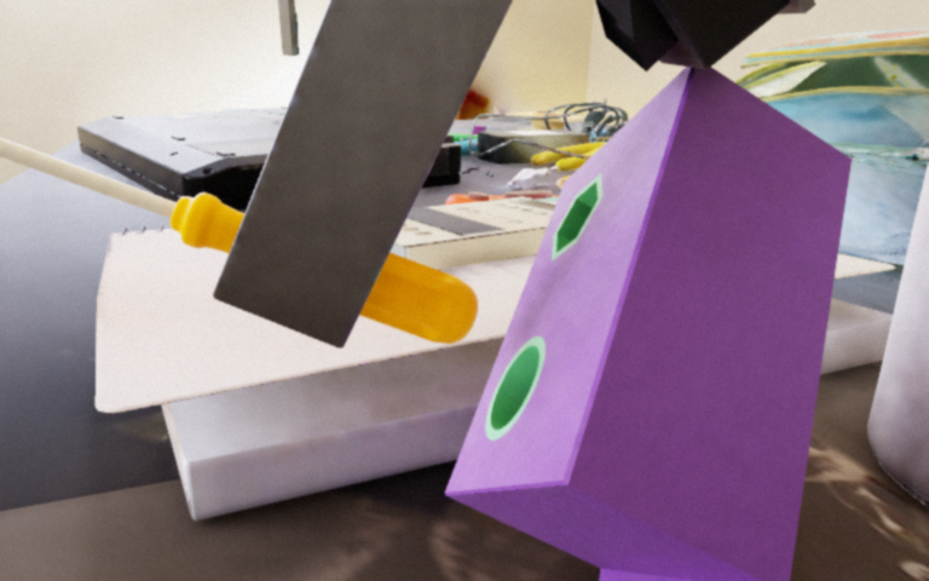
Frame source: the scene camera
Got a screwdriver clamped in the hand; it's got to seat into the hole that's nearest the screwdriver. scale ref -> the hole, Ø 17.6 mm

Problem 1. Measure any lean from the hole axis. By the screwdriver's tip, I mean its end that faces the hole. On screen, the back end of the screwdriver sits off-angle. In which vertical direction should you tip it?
Up
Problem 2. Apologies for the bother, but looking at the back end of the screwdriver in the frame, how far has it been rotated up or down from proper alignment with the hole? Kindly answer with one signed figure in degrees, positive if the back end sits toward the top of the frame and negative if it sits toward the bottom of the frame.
-8°
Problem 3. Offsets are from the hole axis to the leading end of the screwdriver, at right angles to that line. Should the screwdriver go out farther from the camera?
No
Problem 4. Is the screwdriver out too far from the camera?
Yes
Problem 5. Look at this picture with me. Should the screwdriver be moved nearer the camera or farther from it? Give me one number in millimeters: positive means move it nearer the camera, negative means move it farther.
+9 mm
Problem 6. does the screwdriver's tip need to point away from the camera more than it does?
no
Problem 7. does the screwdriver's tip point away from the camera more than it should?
yes
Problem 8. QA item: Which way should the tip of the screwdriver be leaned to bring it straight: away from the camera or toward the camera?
The tip should be leaned 2° toward the camera.
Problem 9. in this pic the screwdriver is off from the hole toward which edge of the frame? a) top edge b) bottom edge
a
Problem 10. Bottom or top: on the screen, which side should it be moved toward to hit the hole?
bottom
